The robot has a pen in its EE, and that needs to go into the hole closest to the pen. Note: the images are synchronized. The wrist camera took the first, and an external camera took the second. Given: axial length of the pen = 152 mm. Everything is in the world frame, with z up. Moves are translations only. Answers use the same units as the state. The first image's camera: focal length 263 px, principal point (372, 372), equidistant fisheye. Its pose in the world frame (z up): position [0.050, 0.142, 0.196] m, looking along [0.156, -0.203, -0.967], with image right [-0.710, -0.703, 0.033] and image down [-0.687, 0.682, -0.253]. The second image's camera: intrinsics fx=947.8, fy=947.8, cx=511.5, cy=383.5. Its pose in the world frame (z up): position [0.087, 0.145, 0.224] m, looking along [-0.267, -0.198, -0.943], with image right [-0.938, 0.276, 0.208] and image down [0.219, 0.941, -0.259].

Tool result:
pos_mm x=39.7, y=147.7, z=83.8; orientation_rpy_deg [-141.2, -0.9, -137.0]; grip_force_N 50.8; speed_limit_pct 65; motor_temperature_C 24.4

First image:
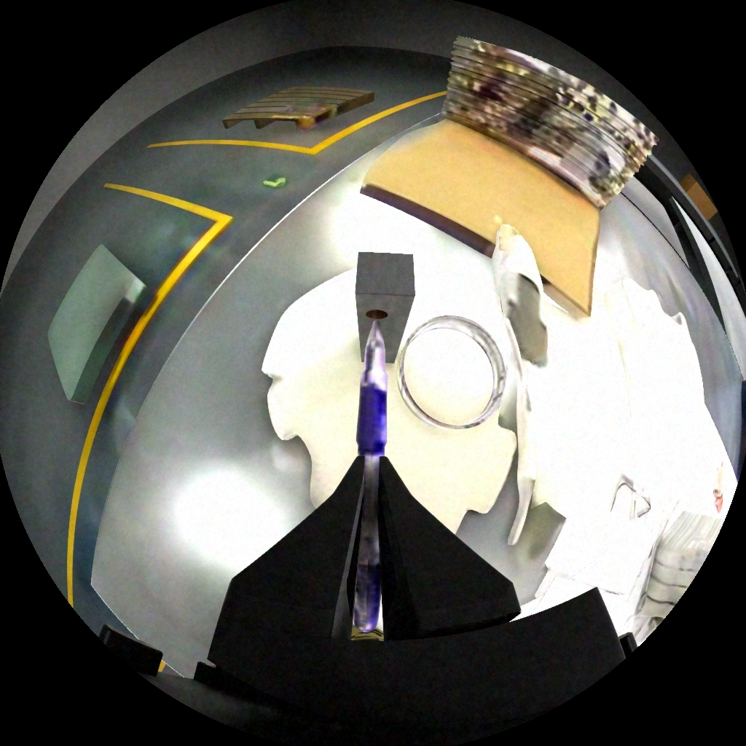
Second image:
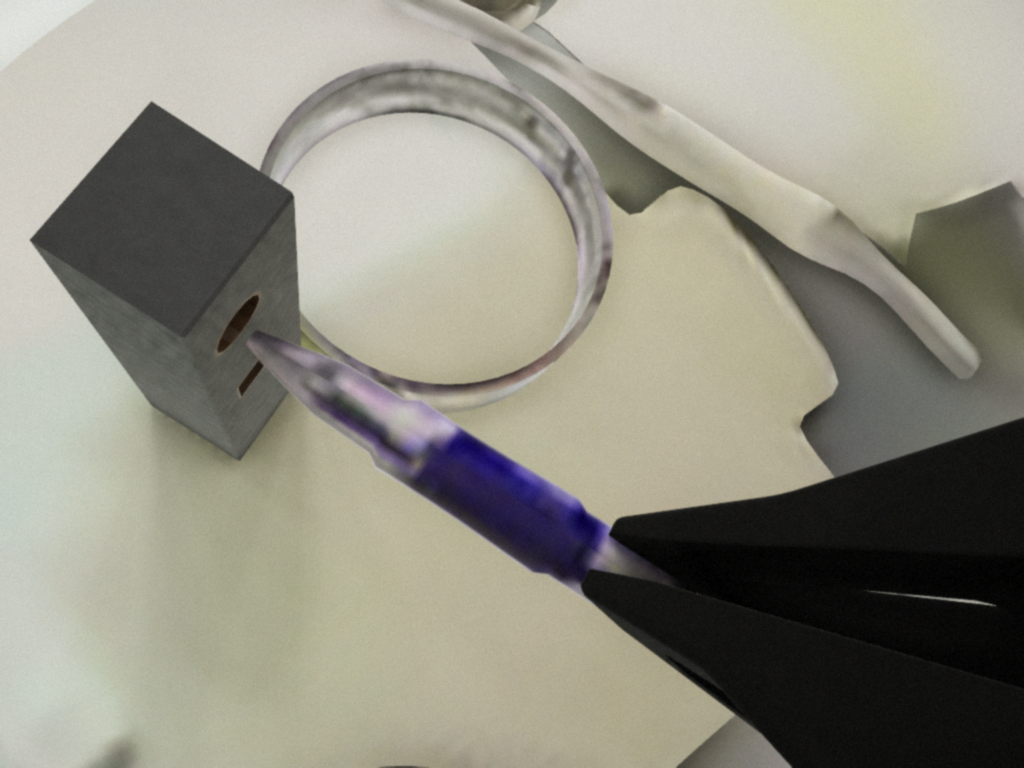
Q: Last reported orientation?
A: [-141.2, -0.9, -137.0]

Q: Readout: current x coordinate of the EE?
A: 39.7 mm

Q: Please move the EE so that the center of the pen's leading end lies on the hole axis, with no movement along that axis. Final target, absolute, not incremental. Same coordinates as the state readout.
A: x=39.7, y=147.7, z=87.0
